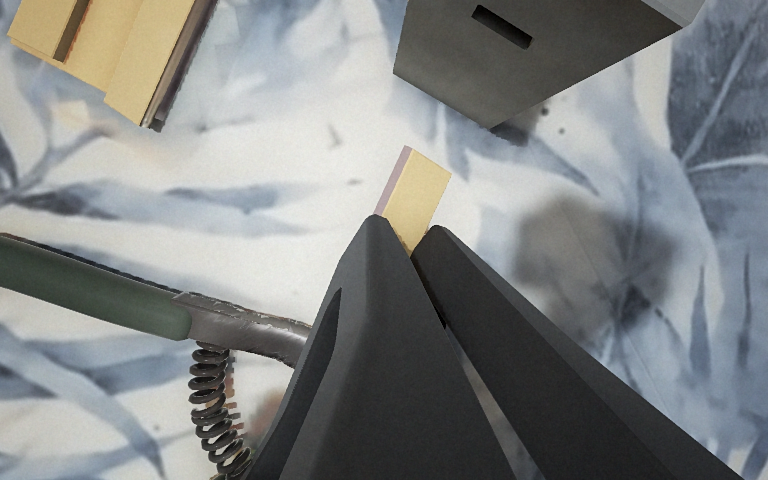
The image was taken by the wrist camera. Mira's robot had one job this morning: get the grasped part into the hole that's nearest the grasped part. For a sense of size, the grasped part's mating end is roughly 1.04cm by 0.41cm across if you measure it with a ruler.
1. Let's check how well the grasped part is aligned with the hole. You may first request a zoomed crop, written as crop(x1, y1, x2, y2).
crop(310, 0, 630, 320)
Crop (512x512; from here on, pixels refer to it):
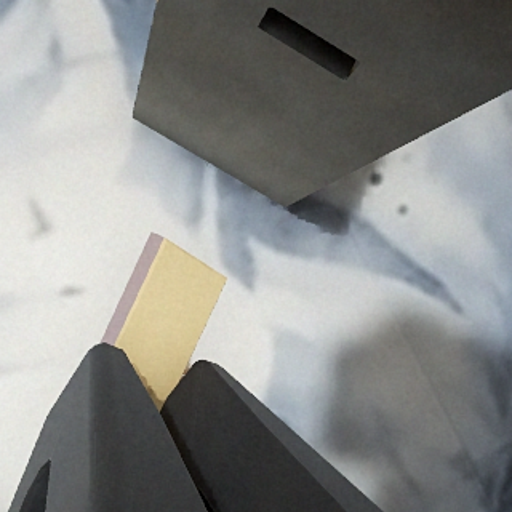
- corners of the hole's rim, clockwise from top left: (269, 5), (363, 64), (344, 81), (257, 26)
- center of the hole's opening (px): (308, 44)
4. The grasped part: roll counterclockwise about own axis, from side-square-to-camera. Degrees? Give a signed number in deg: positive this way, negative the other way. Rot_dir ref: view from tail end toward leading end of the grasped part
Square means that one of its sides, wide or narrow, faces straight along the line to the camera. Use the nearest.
-30
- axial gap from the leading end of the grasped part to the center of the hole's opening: 22.9 mm
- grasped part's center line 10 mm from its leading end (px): (156, 329)
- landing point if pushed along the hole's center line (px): (292, 70)
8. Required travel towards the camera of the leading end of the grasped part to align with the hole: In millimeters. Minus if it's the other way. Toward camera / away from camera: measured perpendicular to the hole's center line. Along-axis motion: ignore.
6.5
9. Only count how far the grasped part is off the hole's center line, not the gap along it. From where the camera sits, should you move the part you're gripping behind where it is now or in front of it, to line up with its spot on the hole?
In front
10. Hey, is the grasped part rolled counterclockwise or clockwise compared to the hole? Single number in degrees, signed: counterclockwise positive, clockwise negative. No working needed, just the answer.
-24
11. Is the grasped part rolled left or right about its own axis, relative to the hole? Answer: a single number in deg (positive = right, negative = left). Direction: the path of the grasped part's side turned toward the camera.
24
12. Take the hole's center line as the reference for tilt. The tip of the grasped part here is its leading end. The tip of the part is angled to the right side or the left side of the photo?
It is angled to the left side.
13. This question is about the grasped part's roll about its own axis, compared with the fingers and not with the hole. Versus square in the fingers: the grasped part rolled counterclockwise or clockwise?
clockwise
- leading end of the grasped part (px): (193, 251)
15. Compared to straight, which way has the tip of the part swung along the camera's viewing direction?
Toward the camera
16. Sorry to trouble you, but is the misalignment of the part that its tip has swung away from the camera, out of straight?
No
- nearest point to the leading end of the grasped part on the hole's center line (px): (199, 243)
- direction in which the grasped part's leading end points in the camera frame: [0.41, -0.89, -0.20]
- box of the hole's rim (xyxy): [257, 5, 363, 81]
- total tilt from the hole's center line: 8 deg
